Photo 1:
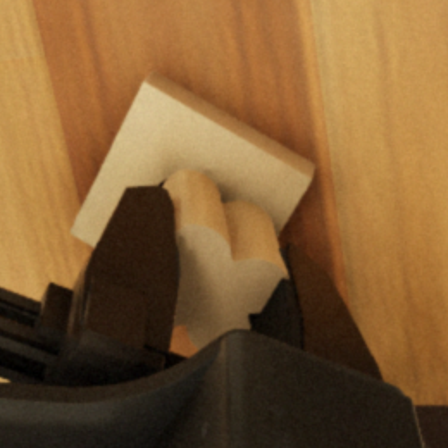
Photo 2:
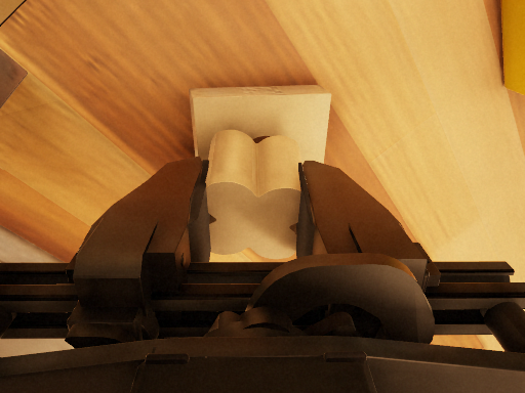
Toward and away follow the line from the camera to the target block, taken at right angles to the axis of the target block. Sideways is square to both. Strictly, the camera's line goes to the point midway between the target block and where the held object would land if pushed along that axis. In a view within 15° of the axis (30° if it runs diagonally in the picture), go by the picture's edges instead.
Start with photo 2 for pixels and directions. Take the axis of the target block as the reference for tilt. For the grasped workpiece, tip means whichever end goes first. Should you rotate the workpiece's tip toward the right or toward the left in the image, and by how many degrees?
Toward the left, 15°
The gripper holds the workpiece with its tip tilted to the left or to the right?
The tip is tilted to the right.
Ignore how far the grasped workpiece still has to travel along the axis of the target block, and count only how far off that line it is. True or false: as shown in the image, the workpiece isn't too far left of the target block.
False
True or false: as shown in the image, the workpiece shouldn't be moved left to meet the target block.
True
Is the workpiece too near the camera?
Yes
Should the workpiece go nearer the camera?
No
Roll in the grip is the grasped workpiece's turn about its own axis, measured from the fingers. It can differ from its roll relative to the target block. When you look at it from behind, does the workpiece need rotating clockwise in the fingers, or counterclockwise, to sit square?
counterclockwise
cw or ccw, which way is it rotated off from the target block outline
cw
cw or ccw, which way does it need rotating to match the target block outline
ccw
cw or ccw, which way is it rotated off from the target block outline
cw
